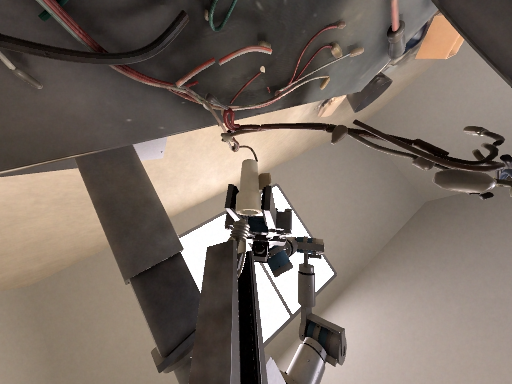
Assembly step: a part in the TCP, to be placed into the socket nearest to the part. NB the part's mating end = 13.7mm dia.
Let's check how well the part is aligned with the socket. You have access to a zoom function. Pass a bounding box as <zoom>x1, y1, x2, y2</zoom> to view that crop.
<zoom>200, 170, 300, 270</zoom>
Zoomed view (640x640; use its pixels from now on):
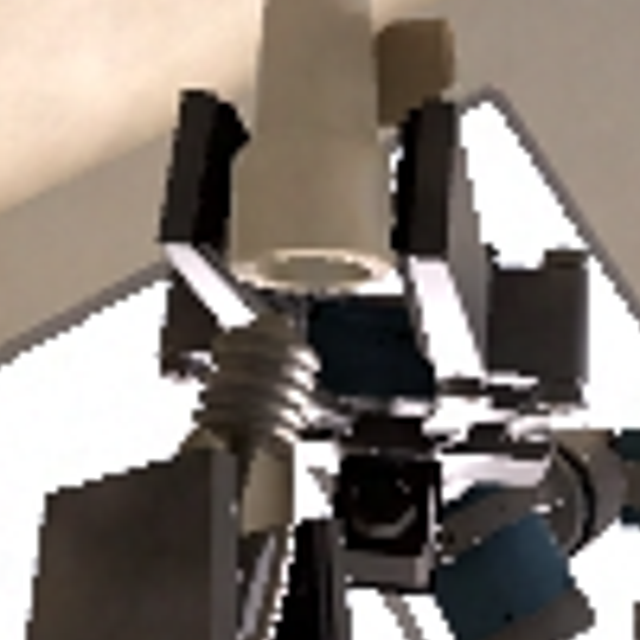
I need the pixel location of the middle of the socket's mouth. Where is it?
(311, 273)
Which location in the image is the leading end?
(276, 314)
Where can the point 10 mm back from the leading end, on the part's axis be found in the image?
(256, 389)
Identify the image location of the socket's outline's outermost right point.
(370, 274)
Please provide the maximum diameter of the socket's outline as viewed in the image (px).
119
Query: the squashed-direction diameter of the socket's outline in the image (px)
30
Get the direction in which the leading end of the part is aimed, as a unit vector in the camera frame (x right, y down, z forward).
[0.21, -0.85, 0.49]
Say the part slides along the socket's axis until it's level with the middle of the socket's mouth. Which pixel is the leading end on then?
(278, 275)
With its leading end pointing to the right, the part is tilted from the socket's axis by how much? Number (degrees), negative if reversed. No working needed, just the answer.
12
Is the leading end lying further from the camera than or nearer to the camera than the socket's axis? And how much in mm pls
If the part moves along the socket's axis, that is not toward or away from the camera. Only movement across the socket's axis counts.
Unclear from this view: probably between 5.0 mm nearer and 9.0 mm further. I'd look again from closer, or from another side.
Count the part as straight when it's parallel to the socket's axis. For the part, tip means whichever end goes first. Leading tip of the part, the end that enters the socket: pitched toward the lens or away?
Away
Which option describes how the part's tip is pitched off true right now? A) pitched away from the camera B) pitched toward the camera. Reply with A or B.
A
